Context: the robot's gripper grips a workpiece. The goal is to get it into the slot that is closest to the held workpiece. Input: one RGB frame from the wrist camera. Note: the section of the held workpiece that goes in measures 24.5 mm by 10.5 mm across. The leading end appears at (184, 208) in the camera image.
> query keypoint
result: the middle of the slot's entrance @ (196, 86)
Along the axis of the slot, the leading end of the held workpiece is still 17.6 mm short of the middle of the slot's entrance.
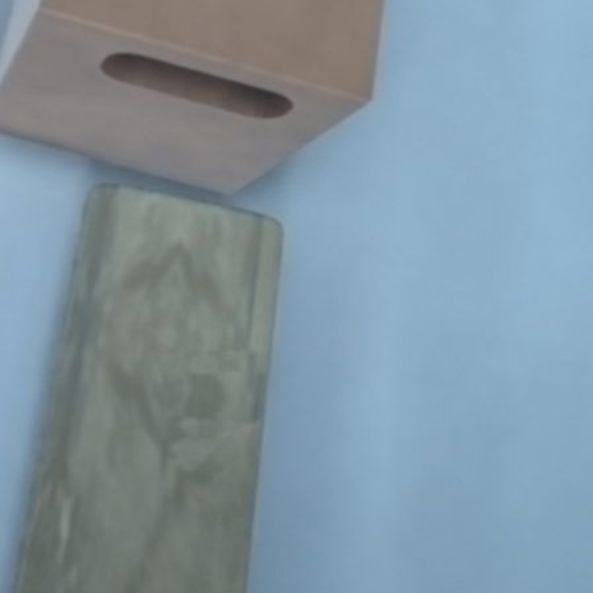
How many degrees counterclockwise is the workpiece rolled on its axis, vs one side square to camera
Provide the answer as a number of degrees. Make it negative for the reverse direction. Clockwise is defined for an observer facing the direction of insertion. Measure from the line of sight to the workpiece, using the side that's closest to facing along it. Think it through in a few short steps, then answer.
Across its leading end, its midline runs from (87, 187) to (281, 228)
Square to the camera, that would run from (86, 191) to (284, 224)
So it's rolled about 8° clockwise
Answer: -8

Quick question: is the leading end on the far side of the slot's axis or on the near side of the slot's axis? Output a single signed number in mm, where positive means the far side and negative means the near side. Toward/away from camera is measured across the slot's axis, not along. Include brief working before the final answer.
Leading end at (184, 208), slot at (196, 86)
Gap along the axis ≈ 17.6 mm
Pushed straight in, it lands at (209, 74)
Its miss has a component of 14.4 px to the near side
Scale that way ≈ 2.59 px/mm
Offset = 14.4 / 2.59 = 5.6 mm
Answer: -5.6

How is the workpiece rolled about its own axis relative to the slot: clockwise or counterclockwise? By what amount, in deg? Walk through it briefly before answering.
Across its leading end, its midline runs from (87, 187) to (281, 228)
Matched to the slot, that would run from (89, 184) to (278, 231)
So it's rolled about 6° counterclockwise
Answer: 6° counterclockwise

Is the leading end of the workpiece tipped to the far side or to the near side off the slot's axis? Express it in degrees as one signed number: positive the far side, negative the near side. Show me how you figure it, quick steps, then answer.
If it were straight, the workpiece would be seen about 76° from end-on
It's seen about 72° from end-on
Its tail end leans 76 - 72 = 4° to the near side, so its leading end points to the far side
Answer: 4

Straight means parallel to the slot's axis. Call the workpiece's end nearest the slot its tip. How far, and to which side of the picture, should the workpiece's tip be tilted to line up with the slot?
2° to the right

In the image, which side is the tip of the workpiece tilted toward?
Left
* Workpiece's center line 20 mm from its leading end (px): (160, 375)
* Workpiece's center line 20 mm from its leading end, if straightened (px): (154, 376)
